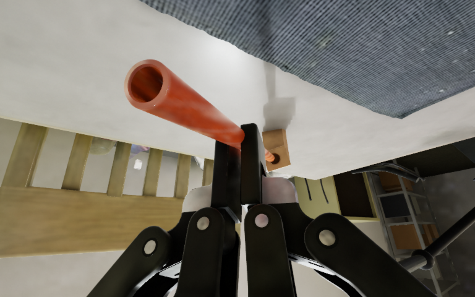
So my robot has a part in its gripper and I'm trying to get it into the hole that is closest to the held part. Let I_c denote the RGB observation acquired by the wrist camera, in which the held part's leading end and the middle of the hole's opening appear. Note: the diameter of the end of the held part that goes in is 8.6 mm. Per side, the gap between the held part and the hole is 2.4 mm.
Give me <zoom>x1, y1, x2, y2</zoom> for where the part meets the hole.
<zoom>220, 120, 320, 220</zoom>
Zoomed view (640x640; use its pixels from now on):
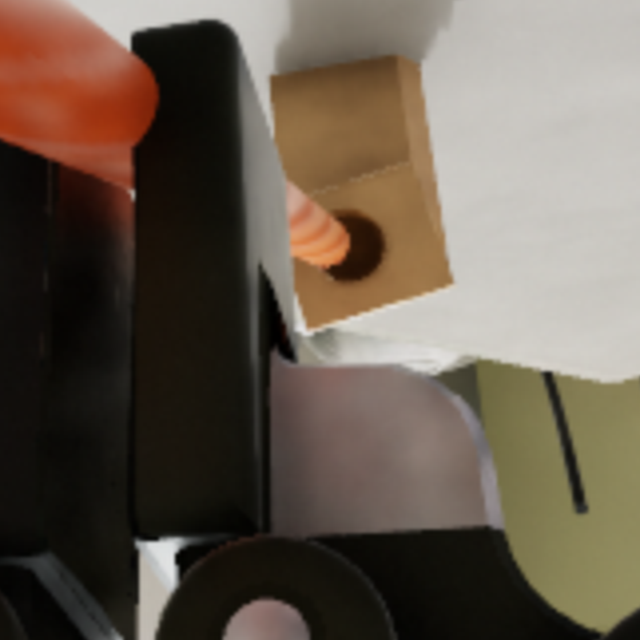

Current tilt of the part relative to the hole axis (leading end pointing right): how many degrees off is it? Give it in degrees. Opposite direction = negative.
1.4

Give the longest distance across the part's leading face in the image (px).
48 px

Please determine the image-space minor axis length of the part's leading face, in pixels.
47 px

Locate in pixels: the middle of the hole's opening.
[346, 245]

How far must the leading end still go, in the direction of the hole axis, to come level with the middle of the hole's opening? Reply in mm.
Can't tell exactly when looking along the axis: roughly 0 to 7 mm. A look from the side would settle it.

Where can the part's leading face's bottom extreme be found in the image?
[325, 266]

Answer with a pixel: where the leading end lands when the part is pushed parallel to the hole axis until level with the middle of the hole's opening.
[325, 242]

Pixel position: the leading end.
[325, 242]

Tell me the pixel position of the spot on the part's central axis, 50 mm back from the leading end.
[294, 223]

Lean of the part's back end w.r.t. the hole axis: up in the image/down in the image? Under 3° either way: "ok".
ok

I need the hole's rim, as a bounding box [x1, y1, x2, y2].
[308, 208, 384, 282]

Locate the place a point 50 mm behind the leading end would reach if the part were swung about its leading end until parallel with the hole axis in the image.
[302, 226]

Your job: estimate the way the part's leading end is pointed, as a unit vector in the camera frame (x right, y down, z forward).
[0.24, 0.10, 0.97]
